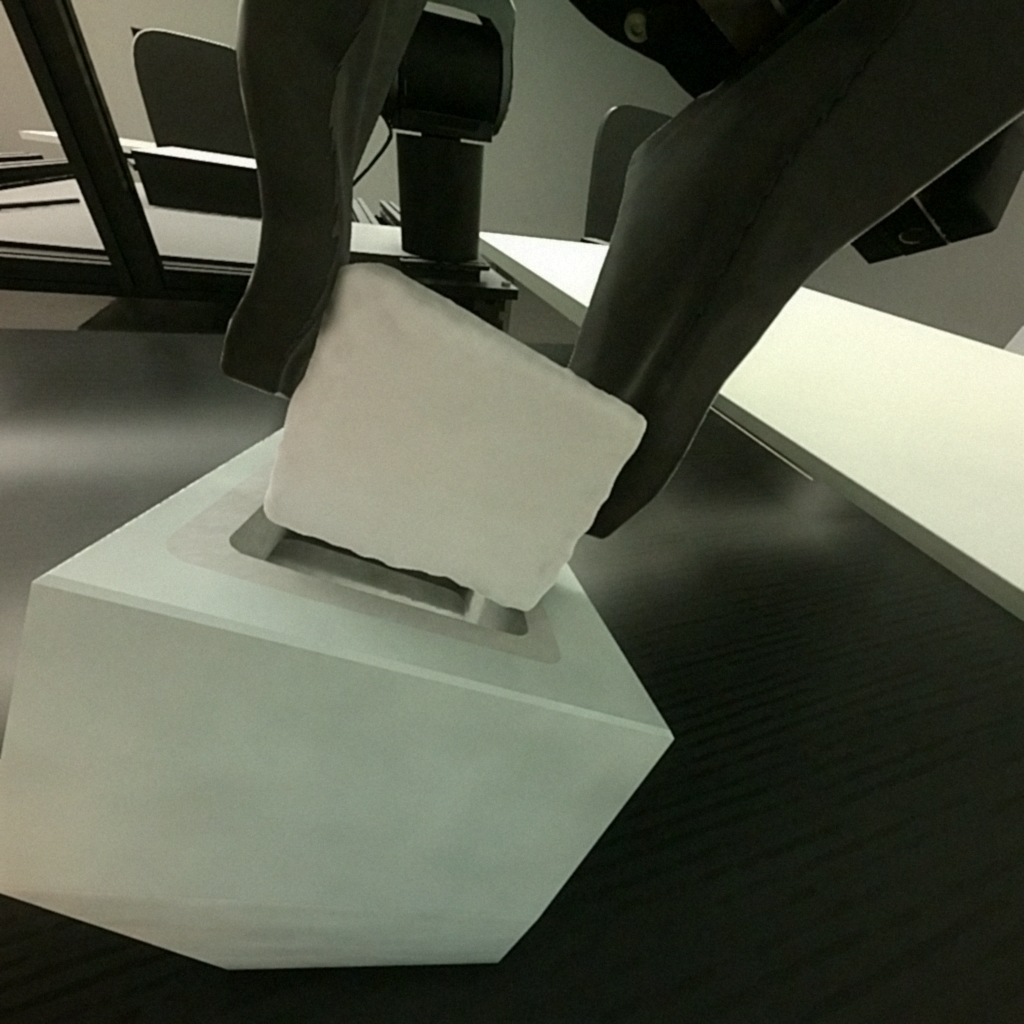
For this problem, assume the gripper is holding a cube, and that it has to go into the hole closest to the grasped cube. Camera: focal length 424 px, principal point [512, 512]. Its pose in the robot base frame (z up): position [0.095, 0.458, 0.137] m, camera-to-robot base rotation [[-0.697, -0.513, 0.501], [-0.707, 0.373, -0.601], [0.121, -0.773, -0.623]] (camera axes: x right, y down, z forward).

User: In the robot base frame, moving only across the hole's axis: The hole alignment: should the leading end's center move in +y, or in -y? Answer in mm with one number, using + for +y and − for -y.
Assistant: -0.5
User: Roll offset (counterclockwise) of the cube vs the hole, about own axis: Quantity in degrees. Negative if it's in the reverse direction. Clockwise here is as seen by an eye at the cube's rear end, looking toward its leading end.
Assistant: -1
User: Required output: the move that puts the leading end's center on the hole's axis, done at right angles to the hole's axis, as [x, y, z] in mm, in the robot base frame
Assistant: [1.9, -0.5, -0.3]
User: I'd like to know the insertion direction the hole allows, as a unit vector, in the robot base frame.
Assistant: [0.00, 0.47, -0.88]
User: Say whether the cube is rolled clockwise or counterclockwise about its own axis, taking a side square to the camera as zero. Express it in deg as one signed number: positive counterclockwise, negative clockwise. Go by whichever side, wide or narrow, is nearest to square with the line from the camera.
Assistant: 8
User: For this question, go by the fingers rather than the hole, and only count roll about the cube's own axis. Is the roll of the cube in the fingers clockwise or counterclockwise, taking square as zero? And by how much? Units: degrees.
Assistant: Clockwise, 7 degrees
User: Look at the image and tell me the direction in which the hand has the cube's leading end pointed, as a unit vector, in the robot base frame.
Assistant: [0.10, 0.40, -0.91]
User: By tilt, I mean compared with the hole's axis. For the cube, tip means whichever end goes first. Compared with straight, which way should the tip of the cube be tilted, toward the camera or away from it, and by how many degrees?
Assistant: Toward the camera, 7°
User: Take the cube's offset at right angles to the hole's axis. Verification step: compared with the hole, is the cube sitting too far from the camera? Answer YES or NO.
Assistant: NO
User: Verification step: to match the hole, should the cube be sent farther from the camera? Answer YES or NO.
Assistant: YES
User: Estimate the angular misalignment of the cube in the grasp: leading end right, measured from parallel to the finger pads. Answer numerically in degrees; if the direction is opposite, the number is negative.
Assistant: 0
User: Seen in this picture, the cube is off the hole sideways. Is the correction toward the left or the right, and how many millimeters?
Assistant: Toward the left, 1.0 mm
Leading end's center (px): [421, 513]
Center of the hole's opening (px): [404, 534]
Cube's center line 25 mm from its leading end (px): [499, 351]
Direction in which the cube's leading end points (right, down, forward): [-0.47, 0.80, 0.37]
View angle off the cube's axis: 62 degrees
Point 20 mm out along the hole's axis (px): [458, 413]
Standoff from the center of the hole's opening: 4.9 mm
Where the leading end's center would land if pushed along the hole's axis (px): [409, 541]
